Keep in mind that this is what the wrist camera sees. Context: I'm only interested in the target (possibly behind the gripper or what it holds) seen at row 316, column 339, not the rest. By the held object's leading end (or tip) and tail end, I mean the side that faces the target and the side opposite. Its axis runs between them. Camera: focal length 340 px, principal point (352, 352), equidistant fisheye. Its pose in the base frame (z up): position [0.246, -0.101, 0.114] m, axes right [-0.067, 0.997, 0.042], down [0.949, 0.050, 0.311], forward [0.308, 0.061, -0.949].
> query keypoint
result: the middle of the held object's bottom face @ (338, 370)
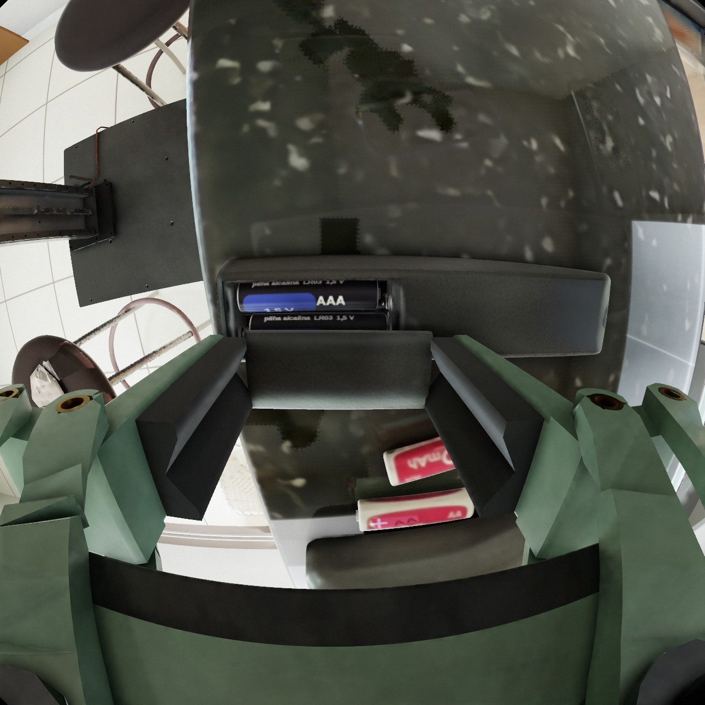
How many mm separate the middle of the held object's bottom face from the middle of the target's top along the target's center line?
Can't tell exactly from nearly end-on: roughly 0 to 9 mm. A side view would help.
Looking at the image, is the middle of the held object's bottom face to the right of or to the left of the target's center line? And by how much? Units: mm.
0 mm
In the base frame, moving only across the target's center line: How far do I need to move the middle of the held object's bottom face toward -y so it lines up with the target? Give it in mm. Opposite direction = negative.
1
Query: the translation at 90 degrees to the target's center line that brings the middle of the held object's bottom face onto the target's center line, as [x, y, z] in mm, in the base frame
[-14.8, -0.6, 0.0]
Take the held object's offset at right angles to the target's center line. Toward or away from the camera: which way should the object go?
Toward the camera
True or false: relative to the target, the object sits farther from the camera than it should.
True
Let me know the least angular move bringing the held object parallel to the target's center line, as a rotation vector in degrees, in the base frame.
[0, 1, 0]
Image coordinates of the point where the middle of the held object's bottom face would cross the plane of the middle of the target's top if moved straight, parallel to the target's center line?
(338, 363)
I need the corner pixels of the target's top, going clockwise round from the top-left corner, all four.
(213, 272), (464, 270), (457, 359), (221, 362)
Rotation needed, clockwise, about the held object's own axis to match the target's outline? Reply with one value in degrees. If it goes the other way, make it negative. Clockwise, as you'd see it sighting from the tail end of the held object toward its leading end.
-1
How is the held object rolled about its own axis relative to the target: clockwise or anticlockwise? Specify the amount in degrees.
clockwise, 1°
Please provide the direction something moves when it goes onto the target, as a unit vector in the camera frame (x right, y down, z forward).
[-0.04, -0.31, 0.95]
